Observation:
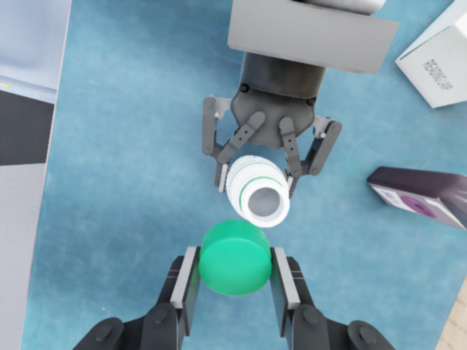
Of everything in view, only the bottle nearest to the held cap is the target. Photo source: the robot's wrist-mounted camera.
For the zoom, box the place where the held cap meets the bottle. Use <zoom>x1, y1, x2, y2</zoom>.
<zoom>180, 150, 340, 310</zoom>
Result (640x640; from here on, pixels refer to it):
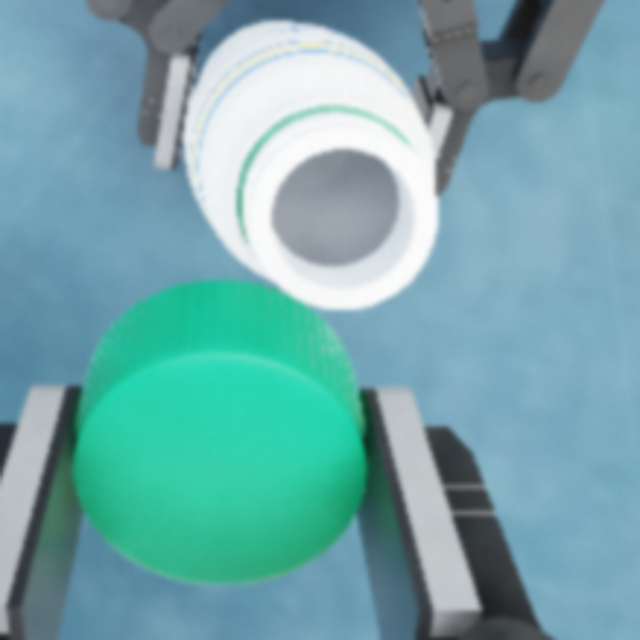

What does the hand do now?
Swing the held cap's tail end 3.1 degrees right and 12.6 degrees toward the camera, pivoting on its leading end. Shift the held cap 2.61 cm right and 1.67 cm toward the camera. Then guide it straight on.

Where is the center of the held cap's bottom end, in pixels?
[220, 395]

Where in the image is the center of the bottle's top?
[342, 220]

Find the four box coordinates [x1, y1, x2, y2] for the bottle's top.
[248, 125, 438, 312]

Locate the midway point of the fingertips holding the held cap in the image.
[220, 460]

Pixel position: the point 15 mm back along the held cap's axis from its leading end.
[219, 468]

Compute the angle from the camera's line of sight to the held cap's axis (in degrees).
39.0 degrees

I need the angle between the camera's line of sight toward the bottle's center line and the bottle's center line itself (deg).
16.7 degrees

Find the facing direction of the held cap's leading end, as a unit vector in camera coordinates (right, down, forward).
[0.02, -0.33, 0.94]

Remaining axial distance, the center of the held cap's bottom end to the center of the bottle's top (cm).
2.33 cm

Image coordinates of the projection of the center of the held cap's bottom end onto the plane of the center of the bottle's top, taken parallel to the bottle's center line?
[220, 336]
